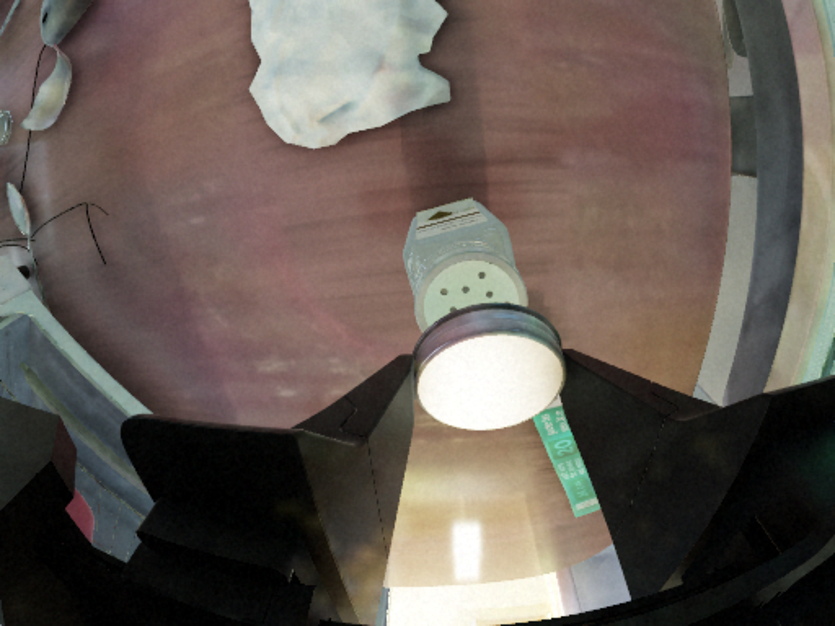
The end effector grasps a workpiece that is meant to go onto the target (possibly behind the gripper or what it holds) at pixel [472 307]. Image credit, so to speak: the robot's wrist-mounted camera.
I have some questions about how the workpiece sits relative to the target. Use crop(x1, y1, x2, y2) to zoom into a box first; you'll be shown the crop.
crop(320, 230, 600, 510)
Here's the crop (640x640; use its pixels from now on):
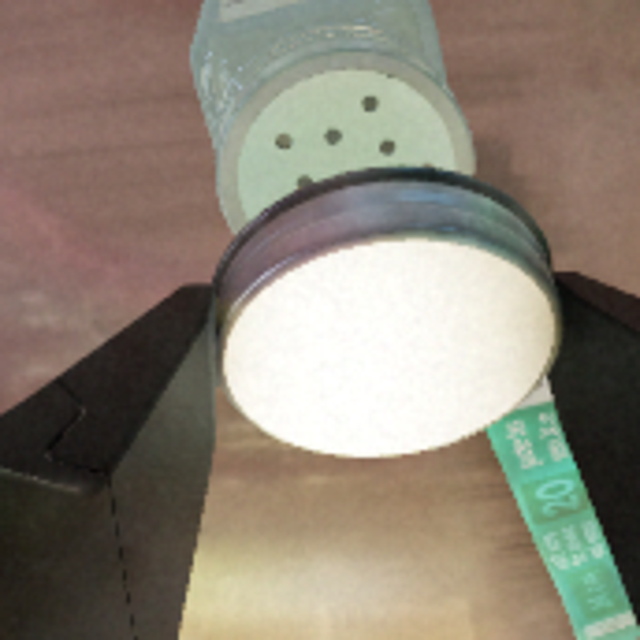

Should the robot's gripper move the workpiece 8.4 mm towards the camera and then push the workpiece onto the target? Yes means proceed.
No. Tilt the workpiece's rear end 5° right and 14° towards the camera, pivoting on its leading end. Then make that move, and push it straight on.

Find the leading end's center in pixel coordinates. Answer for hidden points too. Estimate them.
(383, 300)

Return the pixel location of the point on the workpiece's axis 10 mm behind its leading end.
(390, 360)

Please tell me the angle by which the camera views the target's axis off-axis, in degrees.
24

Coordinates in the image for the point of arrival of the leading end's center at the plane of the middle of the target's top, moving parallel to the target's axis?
(363, 226)
